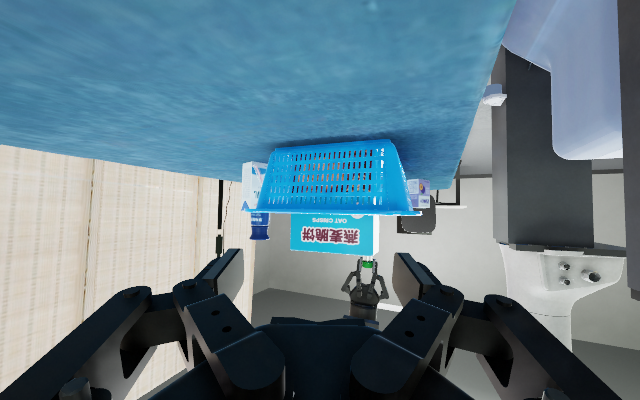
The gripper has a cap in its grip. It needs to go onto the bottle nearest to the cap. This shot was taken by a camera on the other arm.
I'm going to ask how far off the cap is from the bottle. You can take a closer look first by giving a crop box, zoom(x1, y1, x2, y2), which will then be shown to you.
zoom(310, 200, 410, 300)
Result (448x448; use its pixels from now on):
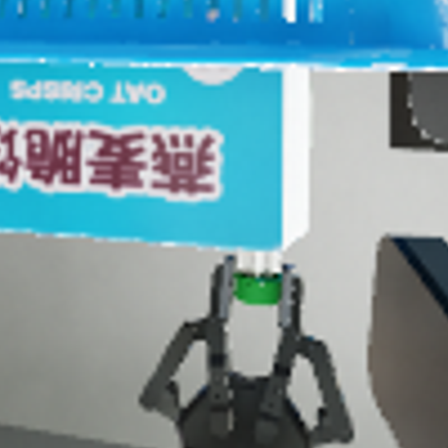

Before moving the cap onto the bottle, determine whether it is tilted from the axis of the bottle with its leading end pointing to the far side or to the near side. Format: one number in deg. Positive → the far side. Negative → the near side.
-5

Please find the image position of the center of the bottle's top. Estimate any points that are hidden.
(258, 271)

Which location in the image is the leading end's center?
(258, 273)

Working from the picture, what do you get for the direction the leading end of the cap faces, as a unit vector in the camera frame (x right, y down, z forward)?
[0.06, -1.00, -0.05]

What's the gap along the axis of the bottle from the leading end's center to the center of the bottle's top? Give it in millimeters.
Unclear from this far: probably 0 to 54 mm. A closer look would settle it.

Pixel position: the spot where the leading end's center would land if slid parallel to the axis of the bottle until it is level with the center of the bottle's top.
(258, 270)
